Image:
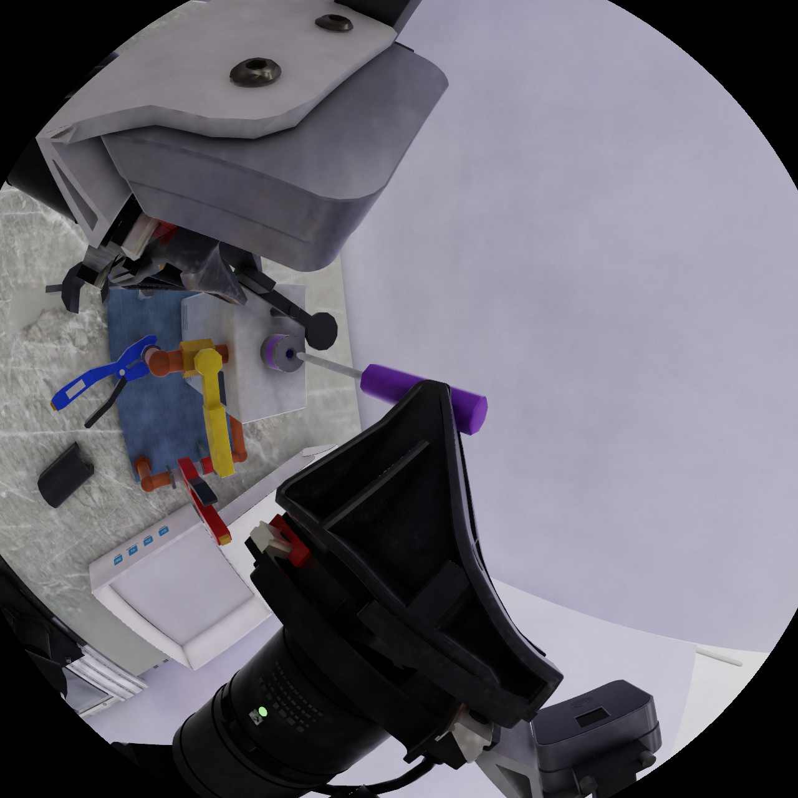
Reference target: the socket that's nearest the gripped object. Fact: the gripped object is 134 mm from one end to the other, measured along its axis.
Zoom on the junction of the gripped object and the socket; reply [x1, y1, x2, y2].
[250, 300, 350, 400]
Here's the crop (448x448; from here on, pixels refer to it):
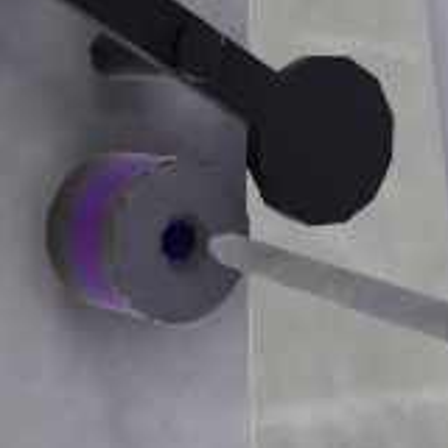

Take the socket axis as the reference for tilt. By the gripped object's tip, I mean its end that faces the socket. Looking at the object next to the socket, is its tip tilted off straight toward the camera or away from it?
Its tip is tilted off toward the camera.

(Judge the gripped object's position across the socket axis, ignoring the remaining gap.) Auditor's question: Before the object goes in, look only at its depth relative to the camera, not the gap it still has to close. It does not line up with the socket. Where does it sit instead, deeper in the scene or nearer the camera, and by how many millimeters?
Nearer the camera, 5.7 mm

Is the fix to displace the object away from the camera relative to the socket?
Yes
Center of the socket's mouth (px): (182, 242)
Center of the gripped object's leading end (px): (214, 244)
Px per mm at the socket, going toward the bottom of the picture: 6.0
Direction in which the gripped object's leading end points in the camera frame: [-0.78, -0.28, 0.56]
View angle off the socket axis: 32.3°
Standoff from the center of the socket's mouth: 18.3 mm
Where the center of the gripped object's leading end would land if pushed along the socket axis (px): (155, 233)
